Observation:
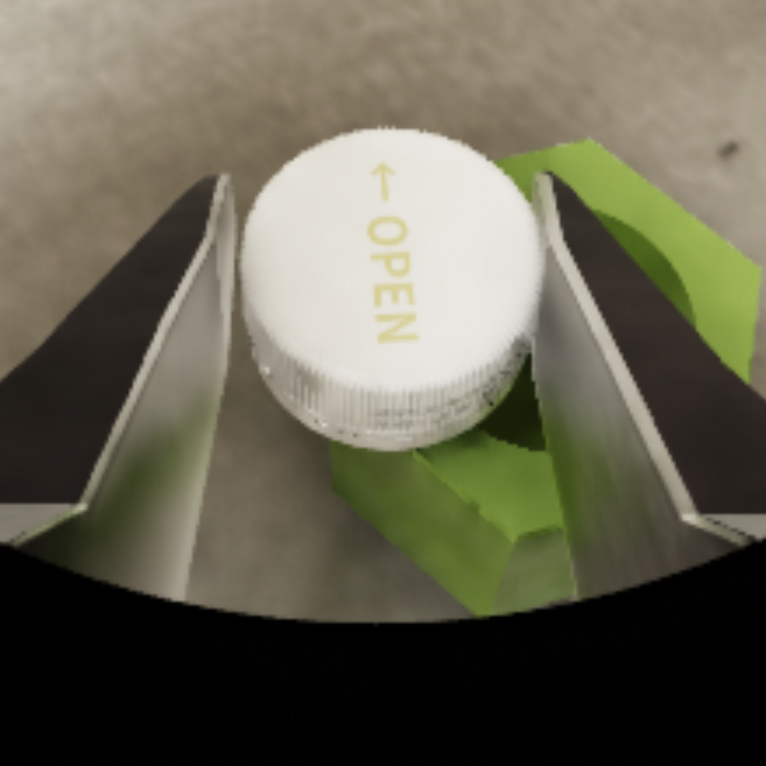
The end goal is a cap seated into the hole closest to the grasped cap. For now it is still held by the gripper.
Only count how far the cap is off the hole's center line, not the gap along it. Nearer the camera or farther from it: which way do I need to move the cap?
Farther from it.
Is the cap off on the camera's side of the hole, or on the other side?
the camera's side
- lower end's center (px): (389, 320)
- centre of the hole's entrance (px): (557, 321)
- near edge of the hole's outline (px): (535, 451)
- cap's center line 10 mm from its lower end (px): (391, 274)
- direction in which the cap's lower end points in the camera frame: [-0.10, 0.45, 0.89]
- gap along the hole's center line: 2.3 mm
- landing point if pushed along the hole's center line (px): (388, 330)
